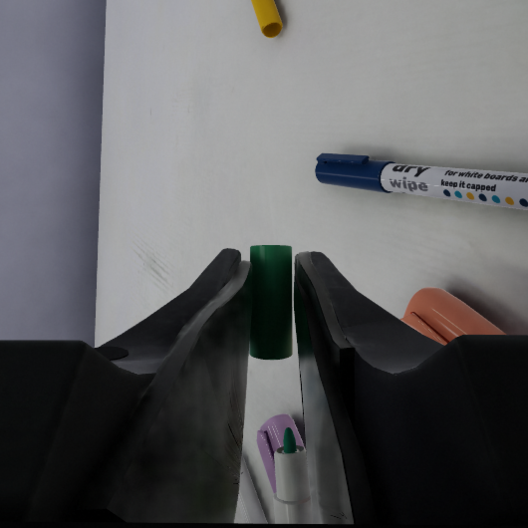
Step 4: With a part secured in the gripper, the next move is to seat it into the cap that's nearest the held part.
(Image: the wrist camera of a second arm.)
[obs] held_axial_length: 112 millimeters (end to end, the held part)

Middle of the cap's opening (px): [271, 356]
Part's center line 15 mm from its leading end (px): [293, 482]
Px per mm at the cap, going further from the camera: 0.6
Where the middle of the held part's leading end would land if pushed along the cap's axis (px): [288, 353]
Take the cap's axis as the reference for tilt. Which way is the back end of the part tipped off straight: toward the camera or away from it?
The back end is tipped toward the camera.
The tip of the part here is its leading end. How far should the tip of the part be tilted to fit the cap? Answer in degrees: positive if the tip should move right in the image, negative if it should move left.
+5°
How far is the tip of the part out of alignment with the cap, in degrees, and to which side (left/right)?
5 degrees, left
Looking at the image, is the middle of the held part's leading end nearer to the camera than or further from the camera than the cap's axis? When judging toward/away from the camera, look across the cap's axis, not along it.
Further
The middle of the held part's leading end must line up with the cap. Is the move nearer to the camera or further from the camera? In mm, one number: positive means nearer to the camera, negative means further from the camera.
+5.3
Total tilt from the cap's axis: 6°
